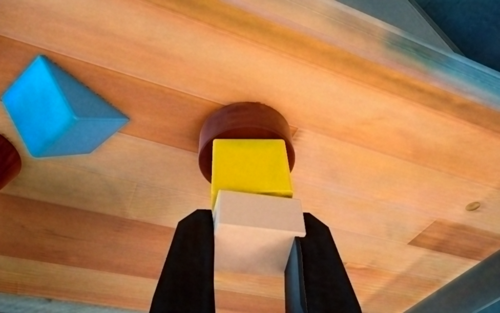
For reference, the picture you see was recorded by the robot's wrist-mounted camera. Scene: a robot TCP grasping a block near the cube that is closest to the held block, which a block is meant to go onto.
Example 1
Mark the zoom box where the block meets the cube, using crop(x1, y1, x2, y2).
crop(150, 130, 310, 290)
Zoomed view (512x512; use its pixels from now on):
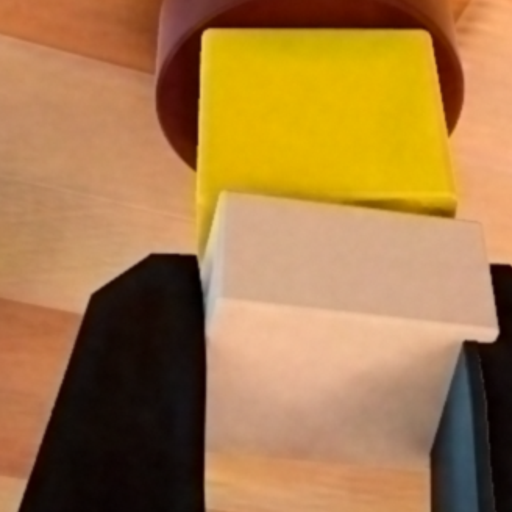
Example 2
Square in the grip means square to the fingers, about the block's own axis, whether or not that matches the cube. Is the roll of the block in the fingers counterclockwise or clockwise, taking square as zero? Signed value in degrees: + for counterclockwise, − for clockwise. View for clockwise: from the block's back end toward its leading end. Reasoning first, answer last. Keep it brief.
Across its leading end, its midline runs from (200, 269) to (446, 297)
Square in the fingers, that would run from (198, 279) to (450, 287)
So it's rolled about 8° clockwise
So: -8
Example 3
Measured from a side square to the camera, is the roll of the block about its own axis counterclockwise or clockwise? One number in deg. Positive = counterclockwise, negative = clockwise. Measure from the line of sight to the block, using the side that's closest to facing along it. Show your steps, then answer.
Across its leading end, its midline runs from (200, 269) to (446, 297)
Square to the camera, that would run from (199, 287) to (451, 279)
So it's rolled about 14° clockwise
So: -14
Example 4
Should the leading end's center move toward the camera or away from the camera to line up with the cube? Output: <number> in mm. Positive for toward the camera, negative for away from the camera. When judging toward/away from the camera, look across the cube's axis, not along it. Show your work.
Leading end at (325, 283), cube at (322, 281)
Gap along the axis ≈ 1.8 mm
Pushed straight on, it lands at (324, 271)
Its miss has a component of 10.1 px toward the camera
Scale that way ≈ 5.43 px/mm
Offset = 10.1 / 5.43 = 1.9 mm
So: -1.9
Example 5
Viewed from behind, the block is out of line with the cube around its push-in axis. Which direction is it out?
Clockwise
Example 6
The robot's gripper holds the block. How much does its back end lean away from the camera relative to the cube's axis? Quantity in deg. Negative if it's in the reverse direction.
1
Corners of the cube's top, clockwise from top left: (194, 199), (462, 198), (432, 351), (199, 354)
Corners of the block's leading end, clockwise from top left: (220, 186), (484, 220), (413, 365), (182, 340)
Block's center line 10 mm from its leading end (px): (327, 360)
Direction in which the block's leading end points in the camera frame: [-0.02, -0.70, 0.71]
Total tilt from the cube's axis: 2°
